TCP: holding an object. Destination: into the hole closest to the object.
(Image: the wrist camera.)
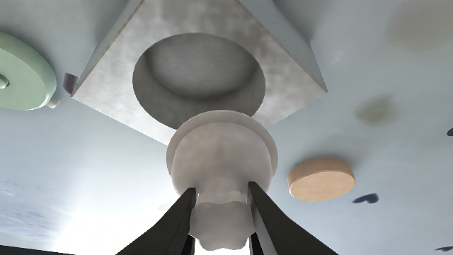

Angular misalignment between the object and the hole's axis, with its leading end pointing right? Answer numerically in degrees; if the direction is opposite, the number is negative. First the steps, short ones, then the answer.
Leading end at (222, 158)
30 mm back along its center line: (221, 202)
If it were straight, that would be at (222, 219)
The difference has a component of 1.9 px left
At about 2.5 px/mm, that's 1.9 / 2.5 = 0.8 mm
Its rear end leans asin(0.8 / 30) = 2° that way, so its leading end points right
Answer: 2
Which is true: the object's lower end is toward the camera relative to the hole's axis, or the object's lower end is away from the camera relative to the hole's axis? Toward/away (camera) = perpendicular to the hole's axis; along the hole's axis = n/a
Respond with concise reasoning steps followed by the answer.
Leading end at (222, 158), hole at (200, 92)
Gap along the axis ≈ 15.0 mm
Pushed straight in, it lands at (222, 134)
Its miss has a component of 41.5 px away from the camera
Scale that way ≈ 1.43 px/mm
Offset = 41.5 / 1.43 = 29.0 mm
Answer: Away
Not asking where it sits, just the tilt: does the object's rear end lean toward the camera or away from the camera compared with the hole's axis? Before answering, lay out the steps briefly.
If it were straight, the object would be seen about 56° from end-on
It's seen about 34° from end-on
Its rear end leans 56 - 34 = 22° toward the camera, so its leading end points away from the camera
Answer: Toward
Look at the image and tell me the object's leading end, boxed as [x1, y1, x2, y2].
[167, 109, 276, 200]
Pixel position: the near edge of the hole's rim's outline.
(198, 32)
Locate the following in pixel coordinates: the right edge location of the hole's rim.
(264, 94)
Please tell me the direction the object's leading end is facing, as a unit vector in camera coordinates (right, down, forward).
[-0.01, -0.46, 0.89]
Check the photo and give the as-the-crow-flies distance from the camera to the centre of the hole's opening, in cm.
12.1 cm
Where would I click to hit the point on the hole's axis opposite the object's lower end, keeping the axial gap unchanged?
(198, 117)
